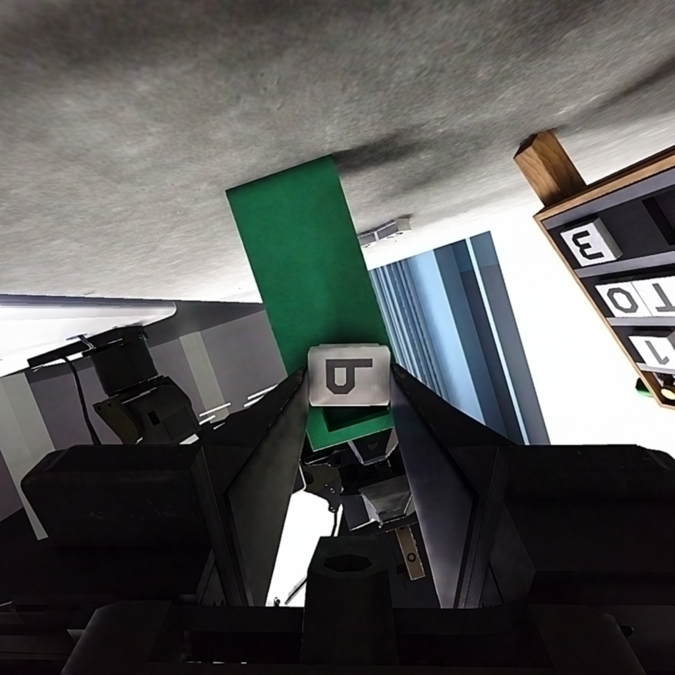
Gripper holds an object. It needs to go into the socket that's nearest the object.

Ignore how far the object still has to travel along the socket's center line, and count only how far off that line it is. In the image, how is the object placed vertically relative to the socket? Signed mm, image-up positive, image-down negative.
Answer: +10.4 mm
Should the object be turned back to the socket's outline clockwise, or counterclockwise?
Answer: counterclockwise
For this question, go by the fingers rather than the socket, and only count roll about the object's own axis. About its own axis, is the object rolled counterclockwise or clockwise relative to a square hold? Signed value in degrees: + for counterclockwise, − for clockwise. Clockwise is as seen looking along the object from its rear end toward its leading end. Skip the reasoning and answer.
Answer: 0
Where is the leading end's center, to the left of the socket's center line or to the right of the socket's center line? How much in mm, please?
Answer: 0.3 mm left
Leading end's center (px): (349, 371)
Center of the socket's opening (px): (349, 394)
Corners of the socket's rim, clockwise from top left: (309, 375), (371, 355), (389, 413), (328, 432)
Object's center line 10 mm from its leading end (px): (349, 376)
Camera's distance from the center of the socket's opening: 15.0 cm
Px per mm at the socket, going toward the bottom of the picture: 2.4
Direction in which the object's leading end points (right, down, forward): [0.03, -0.09, 1.00]
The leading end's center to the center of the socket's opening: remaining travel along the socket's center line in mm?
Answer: Can't tell exactly when looking along the axis: roughly 0 to 7 mm. A look from the side would help.
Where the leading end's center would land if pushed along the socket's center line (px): (349, 369)
